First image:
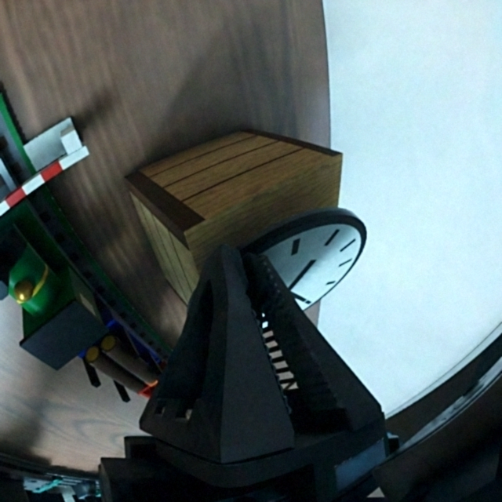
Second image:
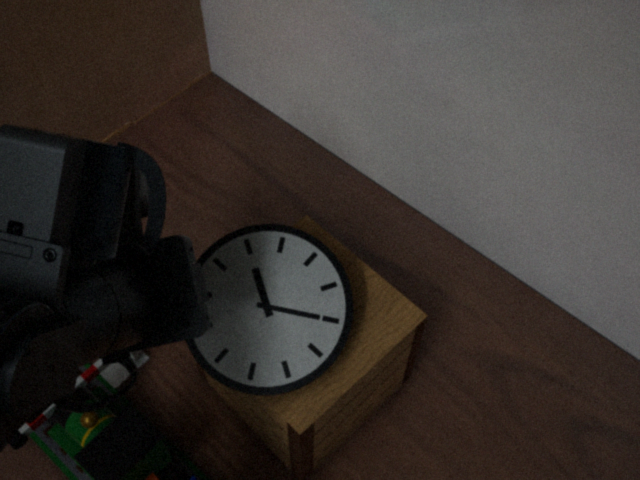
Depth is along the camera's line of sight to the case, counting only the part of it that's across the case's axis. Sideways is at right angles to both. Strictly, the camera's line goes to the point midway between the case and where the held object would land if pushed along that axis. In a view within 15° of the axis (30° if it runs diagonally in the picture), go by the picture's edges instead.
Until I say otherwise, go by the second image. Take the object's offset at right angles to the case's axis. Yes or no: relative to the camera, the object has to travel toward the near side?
No
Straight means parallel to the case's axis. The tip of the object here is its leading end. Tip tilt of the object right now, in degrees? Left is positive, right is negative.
-3°
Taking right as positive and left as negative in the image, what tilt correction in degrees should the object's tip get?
-3°
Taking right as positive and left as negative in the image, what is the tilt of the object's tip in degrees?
3°
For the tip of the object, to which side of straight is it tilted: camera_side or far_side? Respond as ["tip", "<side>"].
["tip", "far_side"]
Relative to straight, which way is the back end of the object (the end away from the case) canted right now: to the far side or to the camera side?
Camera side
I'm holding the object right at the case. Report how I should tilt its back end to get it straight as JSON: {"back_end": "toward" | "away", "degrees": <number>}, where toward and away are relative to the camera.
{"back_end": "away", "degrees": 20}
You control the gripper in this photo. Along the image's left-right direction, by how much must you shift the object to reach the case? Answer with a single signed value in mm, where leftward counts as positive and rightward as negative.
-29 mm
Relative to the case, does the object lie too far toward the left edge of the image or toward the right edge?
It lies too far toward the left edge.
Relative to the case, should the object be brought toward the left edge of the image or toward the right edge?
It should be brought toward the right edge.
